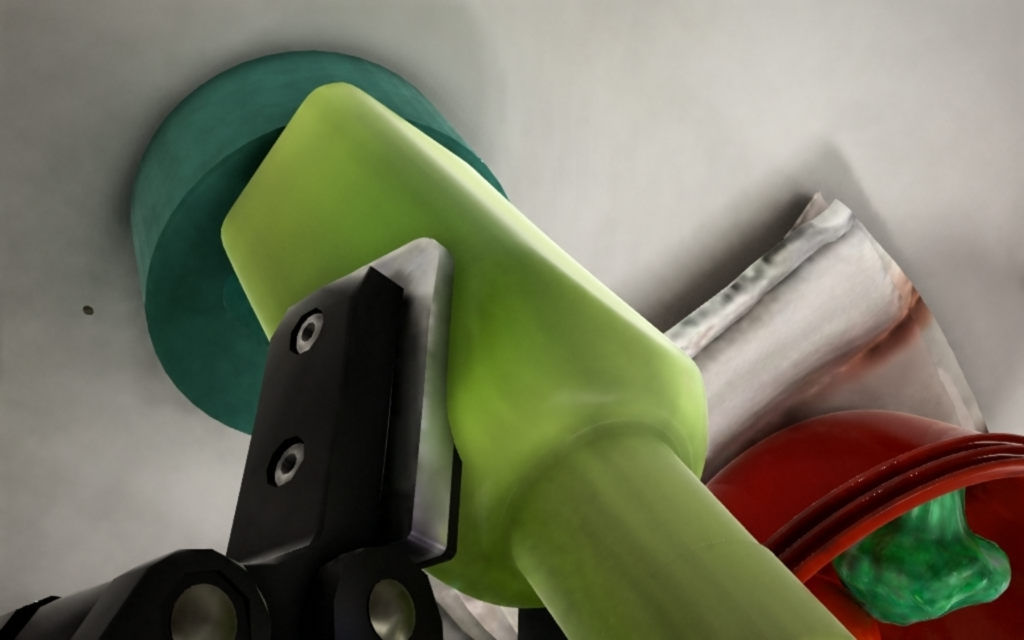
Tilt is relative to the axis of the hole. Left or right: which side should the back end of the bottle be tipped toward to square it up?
Left
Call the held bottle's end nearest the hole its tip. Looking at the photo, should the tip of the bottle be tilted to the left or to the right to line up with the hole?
To the right.
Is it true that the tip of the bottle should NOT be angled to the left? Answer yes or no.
yes
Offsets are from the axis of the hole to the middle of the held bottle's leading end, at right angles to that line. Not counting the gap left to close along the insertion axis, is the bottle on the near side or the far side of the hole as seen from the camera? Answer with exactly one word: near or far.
near
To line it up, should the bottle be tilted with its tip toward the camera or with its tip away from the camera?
Tilt it 2° with its tip toward the camera.
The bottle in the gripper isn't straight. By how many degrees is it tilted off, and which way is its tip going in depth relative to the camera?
2°, tip away from the camera
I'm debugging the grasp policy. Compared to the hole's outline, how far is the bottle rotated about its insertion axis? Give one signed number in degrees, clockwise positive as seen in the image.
-16°
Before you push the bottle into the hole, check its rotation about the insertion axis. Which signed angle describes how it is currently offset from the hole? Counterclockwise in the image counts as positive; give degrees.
+16°
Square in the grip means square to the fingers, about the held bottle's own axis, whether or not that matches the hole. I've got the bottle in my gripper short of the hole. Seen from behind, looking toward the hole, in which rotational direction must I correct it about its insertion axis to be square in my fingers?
Clockwise
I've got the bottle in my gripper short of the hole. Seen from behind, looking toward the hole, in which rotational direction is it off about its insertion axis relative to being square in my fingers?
Counter-clockwise
